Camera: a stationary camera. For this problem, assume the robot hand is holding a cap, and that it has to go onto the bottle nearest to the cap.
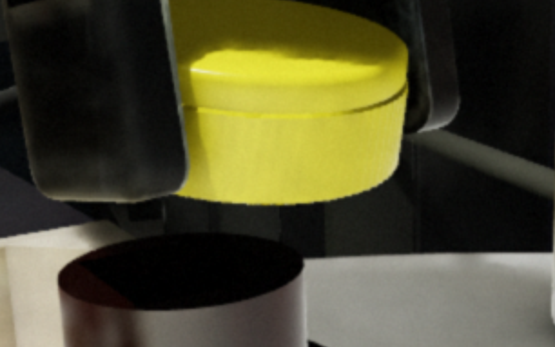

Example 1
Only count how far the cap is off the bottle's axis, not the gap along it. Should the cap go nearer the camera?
No
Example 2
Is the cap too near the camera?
Yes
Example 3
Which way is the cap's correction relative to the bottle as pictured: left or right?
Left
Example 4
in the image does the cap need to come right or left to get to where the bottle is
left
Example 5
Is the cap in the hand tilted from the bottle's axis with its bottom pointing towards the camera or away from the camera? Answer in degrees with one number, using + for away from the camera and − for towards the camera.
8
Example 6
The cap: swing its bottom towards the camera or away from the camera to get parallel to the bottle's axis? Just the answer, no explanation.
Towards
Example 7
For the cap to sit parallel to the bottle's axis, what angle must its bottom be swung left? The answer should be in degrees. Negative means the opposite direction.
-7
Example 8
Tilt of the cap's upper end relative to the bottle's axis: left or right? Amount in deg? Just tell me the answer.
7° right
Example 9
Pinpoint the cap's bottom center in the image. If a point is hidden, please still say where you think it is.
(237, 142)
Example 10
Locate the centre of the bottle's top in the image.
(181, 267)
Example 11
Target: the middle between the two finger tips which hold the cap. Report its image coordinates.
(264, 166)
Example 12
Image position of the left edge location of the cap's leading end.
(75, 133)
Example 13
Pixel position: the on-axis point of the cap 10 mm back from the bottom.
(243, 64)
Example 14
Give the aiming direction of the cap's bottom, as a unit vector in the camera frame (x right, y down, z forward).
[-0.08, 0.92, 0.39]
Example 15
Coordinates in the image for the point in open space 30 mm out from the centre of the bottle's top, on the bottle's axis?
(165, 35)
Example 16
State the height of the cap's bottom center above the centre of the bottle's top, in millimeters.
16.5
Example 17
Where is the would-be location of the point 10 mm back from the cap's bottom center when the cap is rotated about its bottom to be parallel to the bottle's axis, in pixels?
(233, 62)
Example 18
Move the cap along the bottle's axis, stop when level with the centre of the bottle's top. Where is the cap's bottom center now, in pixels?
(243, 268)
